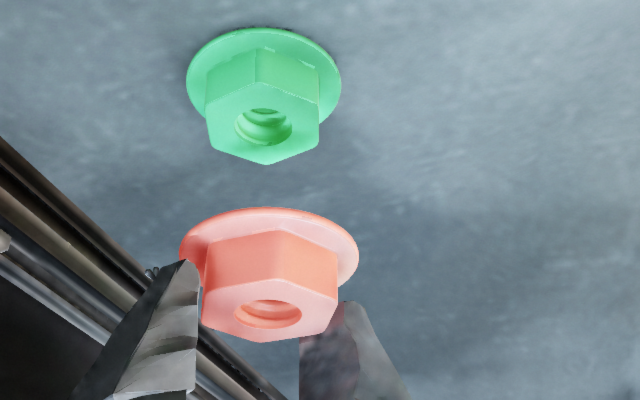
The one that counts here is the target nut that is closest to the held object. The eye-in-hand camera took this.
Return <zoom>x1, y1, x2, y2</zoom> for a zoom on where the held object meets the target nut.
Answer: <zoom>40, 20, 420, 400</zoom>
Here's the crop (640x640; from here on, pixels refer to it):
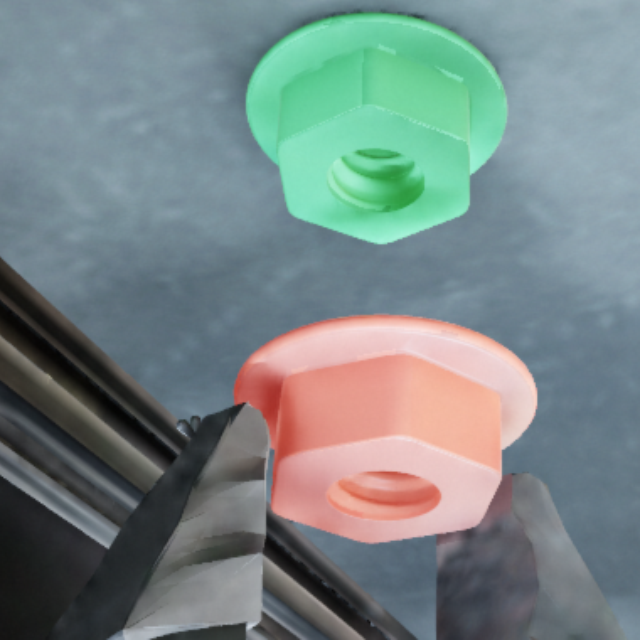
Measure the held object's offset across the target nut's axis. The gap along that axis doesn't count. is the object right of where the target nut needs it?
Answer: yes
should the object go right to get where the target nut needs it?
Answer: no
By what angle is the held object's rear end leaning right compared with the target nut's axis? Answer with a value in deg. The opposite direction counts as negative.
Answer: 0
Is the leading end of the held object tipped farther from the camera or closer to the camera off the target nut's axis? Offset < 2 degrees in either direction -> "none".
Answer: none
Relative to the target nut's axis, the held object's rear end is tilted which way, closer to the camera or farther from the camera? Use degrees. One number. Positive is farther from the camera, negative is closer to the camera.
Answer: 0
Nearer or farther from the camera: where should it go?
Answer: nearer
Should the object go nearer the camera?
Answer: Yes
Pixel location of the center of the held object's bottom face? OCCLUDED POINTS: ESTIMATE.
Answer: (386, 394)
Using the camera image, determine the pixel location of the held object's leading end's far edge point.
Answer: (384, 463)
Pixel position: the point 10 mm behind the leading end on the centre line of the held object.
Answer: (384, 473)
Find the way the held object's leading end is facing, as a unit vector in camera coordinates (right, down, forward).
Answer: [-0.02, -0.82, 0.57]
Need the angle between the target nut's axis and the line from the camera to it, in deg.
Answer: 49 degrees
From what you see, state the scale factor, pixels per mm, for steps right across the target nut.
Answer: 7.9
